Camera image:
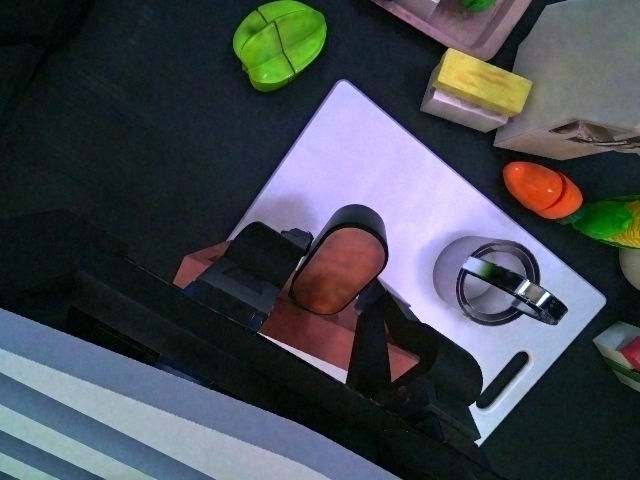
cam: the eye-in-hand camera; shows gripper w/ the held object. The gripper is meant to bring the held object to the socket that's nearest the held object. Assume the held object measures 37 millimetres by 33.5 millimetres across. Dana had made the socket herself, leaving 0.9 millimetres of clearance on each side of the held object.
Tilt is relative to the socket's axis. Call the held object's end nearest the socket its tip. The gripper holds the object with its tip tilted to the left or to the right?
The tip is tilted to the left.
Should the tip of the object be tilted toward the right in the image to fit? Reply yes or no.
yes
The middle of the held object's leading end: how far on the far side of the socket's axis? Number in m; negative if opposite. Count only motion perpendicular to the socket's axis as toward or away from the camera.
-0.0107
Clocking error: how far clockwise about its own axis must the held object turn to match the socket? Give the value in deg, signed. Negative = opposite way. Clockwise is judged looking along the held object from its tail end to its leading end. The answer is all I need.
-2.7
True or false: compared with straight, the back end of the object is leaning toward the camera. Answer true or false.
true
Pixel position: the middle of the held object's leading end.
[311, 292]
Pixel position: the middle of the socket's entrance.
[313, 298]
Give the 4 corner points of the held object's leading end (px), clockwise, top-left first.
[308, 273], [325, 283], [315, 316], [294, 303]
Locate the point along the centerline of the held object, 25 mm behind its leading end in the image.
[330, 269]
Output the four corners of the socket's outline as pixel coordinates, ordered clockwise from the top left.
[291, 280], [333, 299], [339, 320], [287, 296]
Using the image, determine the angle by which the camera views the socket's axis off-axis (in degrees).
70.6
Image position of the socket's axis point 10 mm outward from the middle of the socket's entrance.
[319, 286]
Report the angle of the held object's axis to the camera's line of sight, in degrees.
49.1
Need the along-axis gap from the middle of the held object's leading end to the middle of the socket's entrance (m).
0.0067
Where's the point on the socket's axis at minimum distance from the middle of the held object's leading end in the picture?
[317, 290]
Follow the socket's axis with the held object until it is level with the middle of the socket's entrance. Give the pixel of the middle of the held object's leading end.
[307, 301]
